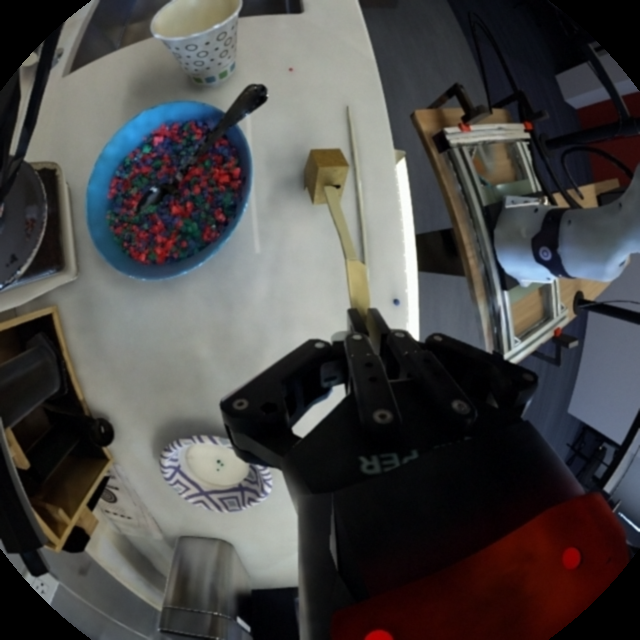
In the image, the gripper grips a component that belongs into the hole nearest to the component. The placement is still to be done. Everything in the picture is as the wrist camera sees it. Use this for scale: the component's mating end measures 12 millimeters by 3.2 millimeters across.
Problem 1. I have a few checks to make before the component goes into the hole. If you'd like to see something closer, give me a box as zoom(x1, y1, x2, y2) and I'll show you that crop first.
zoom(270, 170, 370, 270)
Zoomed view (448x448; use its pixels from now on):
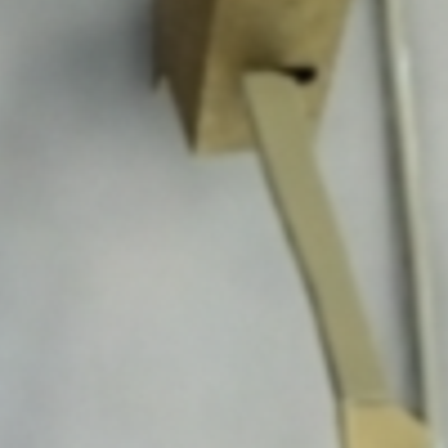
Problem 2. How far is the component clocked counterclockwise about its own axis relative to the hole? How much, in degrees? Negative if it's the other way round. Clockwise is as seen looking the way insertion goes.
-5
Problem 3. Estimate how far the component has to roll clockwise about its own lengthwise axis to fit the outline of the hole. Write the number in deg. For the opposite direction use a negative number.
-5
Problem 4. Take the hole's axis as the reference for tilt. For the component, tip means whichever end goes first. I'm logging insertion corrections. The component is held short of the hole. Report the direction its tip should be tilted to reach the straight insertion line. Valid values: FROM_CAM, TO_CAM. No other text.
TO_CAM
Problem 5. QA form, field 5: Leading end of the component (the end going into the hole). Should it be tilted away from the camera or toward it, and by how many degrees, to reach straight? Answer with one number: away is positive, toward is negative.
-5°
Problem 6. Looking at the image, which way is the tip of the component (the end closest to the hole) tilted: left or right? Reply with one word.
right
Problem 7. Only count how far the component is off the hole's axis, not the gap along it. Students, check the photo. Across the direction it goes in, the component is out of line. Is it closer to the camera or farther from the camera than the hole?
Closer
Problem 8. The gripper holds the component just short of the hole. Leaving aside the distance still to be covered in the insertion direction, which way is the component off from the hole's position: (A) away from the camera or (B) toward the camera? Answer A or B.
B
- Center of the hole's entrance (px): (282, 76)
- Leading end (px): (264, 73)
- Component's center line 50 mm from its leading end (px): (308, 254)
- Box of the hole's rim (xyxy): [250, 66, 314, 86]
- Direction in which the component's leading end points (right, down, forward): [-0.13, -0.92, 0.37]
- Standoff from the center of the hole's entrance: 2.1 mm
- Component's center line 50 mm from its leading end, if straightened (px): (336, 259)
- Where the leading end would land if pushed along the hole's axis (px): (261, 67)
